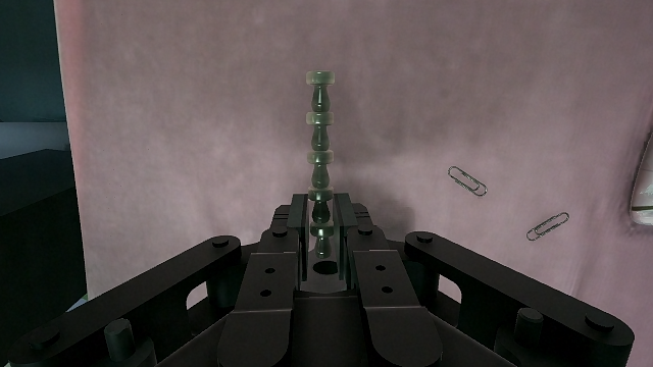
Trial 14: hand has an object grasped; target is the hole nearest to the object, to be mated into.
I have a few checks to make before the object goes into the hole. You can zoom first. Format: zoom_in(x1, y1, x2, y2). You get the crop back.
zoom_in(280, 160, 420, 300)
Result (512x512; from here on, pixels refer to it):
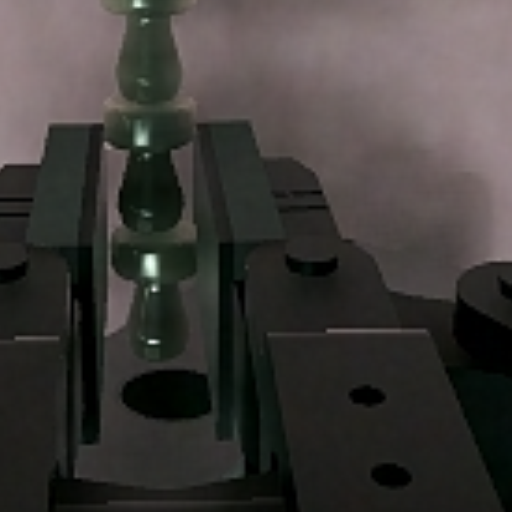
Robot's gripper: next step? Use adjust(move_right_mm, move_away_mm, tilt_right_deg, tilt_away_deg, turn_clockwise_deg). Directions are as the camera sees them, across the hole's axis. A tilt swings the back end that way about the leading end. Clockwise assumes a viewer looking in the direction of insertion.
adjust(1.9, 0.0, 1, -2, 0)
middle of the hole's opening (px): (173, 393)
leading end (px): (158, 352)
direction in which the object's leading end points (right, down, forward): [0.01, 0.97, 0.22]
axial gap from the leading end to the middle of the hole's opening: 5.6 mm
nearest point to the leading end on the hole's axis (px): (173, 352)
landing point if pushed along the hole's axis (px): (158, 393)
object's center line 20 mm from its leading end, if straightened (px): (158, 201)
